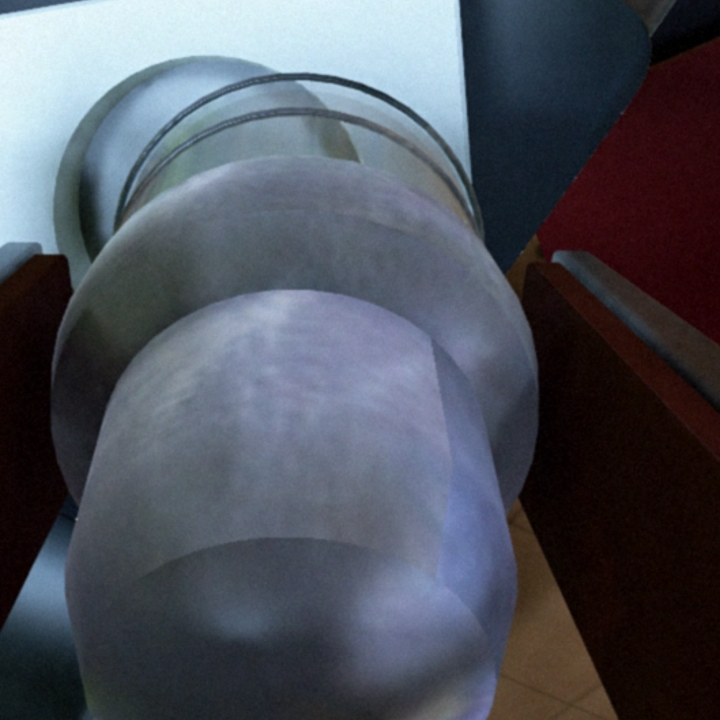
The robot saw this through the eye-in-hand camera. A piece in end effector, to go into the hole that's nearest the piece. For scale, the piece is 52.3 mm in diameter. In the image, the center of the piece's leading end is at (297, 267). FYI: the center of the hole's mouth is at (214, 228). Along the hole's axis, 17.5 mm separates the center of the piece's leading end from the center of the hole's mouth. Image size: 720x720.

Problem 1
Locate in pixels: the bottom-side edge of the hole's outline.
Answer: (220, 378)
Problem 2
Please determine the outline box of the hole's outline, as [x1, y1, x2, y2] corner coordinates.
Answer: [53, 55, 375, 378]
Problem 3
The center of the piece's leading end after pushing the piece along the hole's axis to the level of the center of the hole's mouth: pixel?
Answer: (299, 244)
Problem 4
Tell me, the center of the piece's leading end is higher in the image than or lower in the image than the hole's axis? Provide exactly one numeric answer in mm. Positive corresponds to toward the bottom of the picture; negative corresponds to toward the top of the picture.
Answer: 2.6
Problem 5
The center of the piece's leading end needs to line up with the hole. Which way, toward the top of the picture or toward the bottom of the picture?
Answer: Up
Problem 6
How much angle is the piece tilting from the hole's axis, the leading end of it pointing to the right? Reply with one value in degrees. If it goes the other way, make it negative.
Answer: -0.6
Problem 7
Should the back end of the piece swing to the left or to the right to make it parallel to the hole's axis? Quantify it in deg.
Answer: Left, 0.6 degrees
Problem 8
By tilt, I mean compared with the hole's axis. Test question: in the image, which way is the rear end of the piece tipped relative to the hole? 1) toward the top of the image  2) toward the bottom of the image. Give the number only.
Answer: 2
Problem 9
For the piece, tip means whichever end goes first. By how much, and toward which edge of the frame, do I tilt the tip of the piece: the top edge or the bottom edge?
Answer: 7.8° toward the bottom edge
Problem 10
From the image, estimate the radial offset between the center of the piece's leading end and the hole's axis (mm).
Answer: 14.4 mm
